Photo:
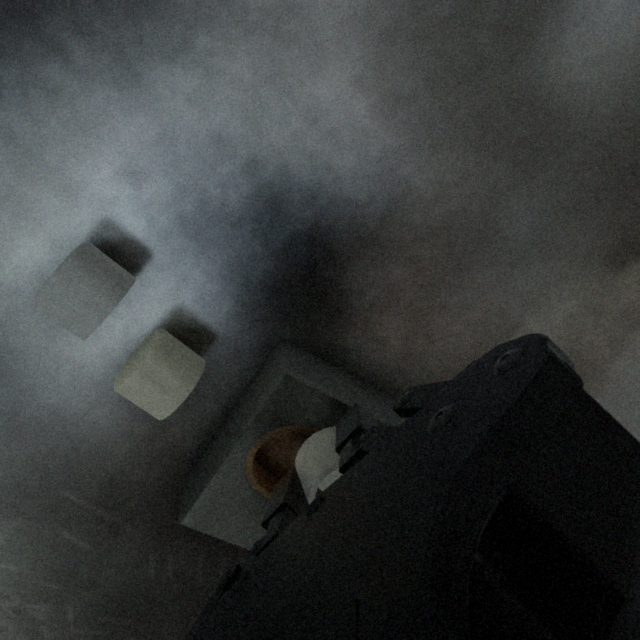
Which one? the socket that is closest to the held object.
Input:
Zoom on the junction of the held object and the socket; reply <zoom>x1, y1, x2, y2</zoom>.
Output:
<zoom>190, 400, 430, 640</zoom>
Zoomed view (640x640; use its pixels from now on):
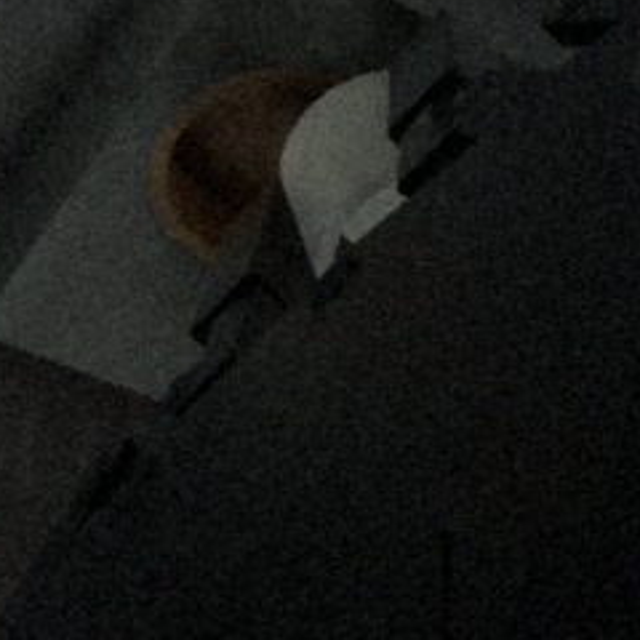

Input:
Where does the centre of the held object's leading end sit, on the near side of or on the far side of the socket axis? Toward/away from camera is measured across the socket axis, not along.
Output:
near side

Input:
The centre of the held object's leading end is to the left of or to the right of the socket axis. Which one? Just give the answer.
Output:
right

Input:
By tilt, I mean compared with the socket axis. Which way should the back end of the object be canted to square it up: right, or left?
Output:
It should be canted left.

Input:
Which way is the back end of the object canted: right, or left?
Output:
It's canted right.
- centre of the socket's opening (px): (277, 173)
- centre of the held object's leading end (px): (374, 148)
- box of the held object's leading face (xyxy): [278, 64, 466, 229]
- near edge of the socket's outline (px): (258, 83)
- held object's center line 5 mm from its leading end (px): (389, 182)
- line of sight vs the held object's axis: 40.5 degrees
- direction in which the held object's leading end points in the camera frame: [-0.27, -0.36, 0.89]
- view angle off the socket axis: 39.4 degrees
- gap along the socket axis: 3 mm
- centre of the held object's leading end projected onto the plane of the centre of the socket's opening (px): (368, 127)
